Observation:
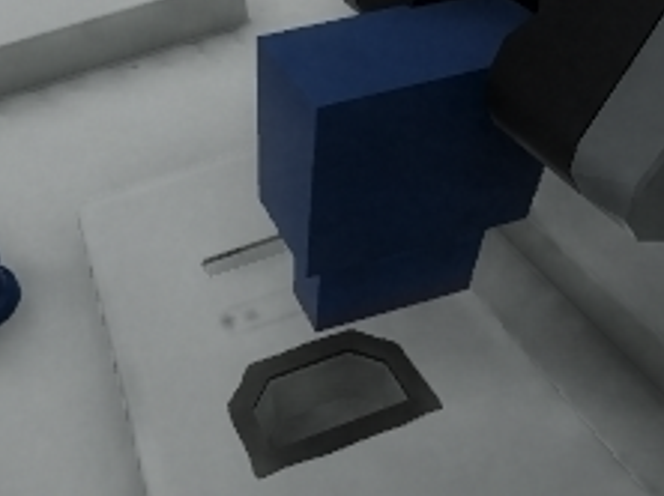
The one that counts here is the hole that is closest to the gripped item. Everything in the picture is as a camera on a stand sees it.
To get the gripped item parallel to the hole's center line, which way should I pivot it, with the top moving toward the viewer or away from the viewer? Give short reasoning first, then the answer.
If it were straight, the gripped item would be seen about 42° from end-on
It's seen about 45° from end-on
Its top leans 45 - 42 = 3° away from the viewer, so its lower end points toward the viewer
So: toward
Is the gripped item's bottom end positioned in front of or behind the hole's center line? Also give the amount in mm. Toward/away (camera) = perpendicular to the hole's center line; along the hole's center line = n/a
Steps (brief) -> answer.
Lower end at [375, 284], hole at [324, 392]
Gap along the axis ≈ 18.6 mm
Pushed straight in, it lands at [372, 382]
Its miss has a component of 11.0 px away from the viewer
Scale that way ≈ 6.78 px/mm
Offset = 11.0 / 6.78 = 1.6 mm
So: 1.6 mm behind
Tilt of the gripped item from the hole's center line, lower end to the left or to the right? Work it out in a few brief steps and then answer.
Lower end at [375, 284]
20 mm back along its center line: [401, 117]
If it were straight, that would be at [380, 124]
The difference has a component of 21.4 px to the right
At about 12.48 px/mm, that's 21.4 / 12.48 = 1.7 mm
Its top leans asin(1.7 / 20) = 5° that way, so its lower end points to the left
So: left
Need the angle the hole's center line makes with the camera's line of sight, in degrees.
32
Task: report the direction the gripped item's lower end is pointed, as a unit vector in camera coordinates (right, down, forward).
[0.07, 0.72, 0.69]
